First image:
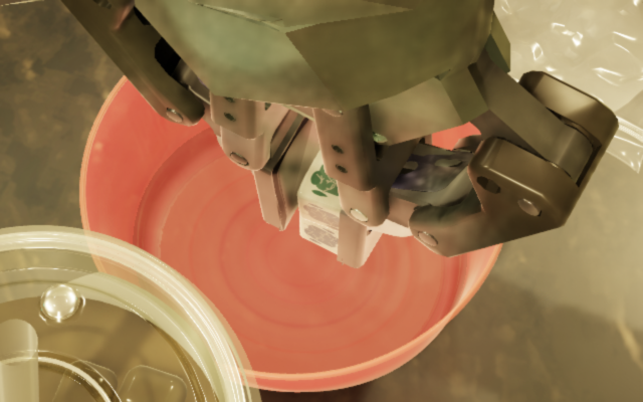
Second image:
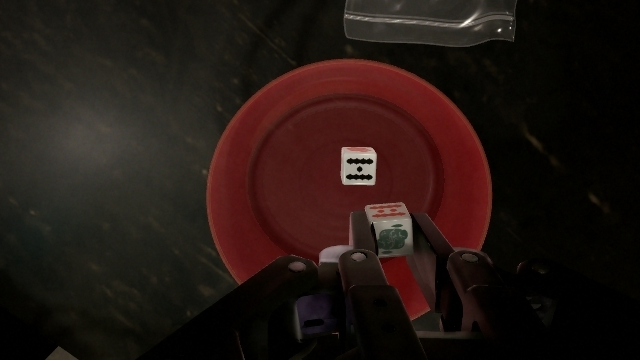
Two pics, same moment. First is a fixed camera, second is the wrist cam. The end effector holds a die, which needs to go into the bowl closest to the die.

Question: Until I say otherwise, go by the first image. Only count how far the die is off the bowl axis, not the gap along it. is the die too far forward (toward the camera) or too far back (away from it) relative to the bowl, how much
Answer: too far forward, 11.1 mm
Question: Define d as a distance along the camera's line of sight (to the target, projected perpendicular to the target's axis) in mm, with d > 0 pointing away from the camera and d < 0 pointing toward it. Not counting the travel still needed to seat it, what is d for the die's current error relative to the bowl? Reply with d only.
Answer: -11.1
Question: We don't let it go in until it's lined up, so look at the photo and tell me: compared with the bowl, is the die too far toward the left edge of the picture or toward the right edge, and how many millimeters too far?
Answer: Toward the right edge, 11.2 mm
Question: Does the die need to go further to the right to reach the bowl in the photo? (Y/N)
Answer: N
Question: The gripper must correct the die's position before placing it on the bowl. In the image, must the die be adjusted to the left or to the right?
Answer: To the left
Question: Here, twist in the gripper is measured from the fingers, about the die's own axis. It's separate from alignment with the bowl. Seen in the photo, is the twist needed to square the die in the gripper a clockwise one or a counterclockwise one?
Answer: It's a clockwise twist.
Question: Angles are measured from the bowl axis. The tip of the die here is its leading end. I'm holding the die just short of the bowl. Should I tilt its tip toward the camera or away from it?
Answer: Toward the camera.
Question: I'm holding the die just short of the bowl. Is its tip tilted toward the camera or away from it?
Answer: Away from the camera.
